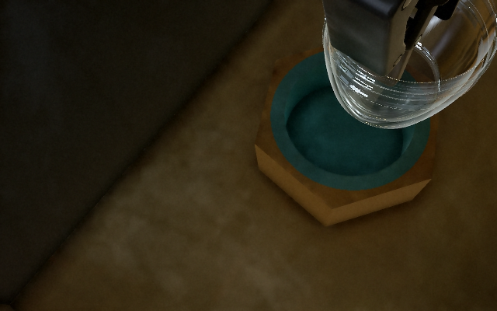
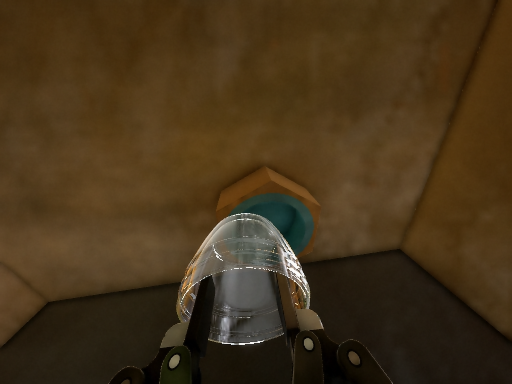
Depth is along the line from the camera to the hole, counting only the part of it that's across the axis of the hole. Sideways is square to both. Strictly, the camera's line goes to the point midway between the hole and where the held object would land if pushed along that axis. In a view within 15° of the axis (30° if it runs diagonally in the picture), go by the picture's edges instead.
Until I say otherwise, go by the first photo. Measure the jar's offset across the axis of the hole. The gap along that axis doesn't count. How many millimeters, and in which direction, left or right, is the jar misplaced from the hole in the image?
14 mm, right
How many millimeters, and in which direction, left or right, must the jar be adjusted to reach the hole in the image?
14 mm, left
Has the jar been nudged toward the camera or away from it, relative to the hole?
Away from it
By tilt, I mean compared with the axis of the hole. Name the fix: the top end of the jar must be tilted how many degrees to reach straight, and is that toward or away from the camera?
2 degrees toward the camera
